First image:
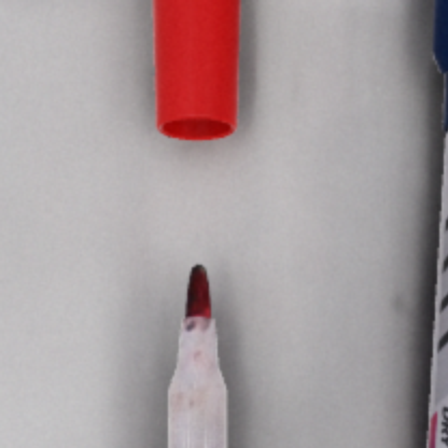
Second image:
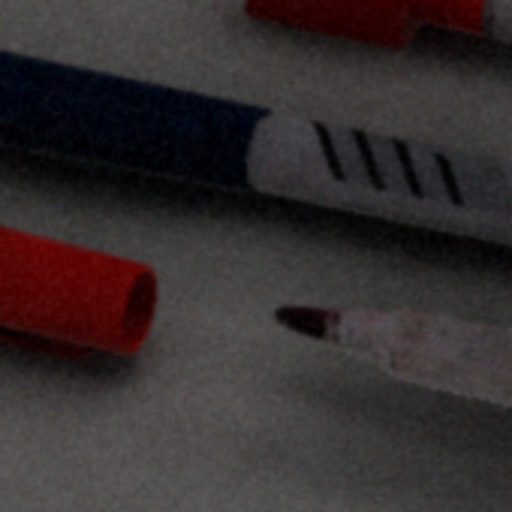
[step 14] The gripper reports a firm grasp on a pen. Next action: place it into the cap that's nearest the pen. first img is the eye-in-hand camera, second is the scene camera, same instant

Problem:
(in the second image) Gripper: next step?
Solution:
Move the pen 3 mm toward the bottom of the picture and 2 mm further from the camera. Then slide it straight in.
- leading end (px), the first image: x=198, y=264
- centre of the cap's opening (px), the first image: x=196, y=129
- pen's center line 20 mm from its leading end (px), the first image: x=197, y=419
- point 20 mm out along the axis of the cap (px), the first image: x=197, y=291
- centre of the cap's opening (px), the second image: x=139, y=310
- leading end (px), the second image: x=275, y=313
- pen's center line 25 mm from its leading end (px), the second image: x=479, y=360
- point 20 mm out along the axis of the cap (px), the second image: x=297, y=350
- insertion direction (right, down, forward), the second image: [-0.93, -0.23, 0.30]
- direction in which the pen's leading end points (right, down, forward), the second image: [-0.92, -0.22, 0.32]
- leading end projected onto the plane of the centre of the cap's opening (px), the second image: x=139, y=279
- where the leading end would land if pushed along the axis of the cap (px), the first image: x=198, y=120
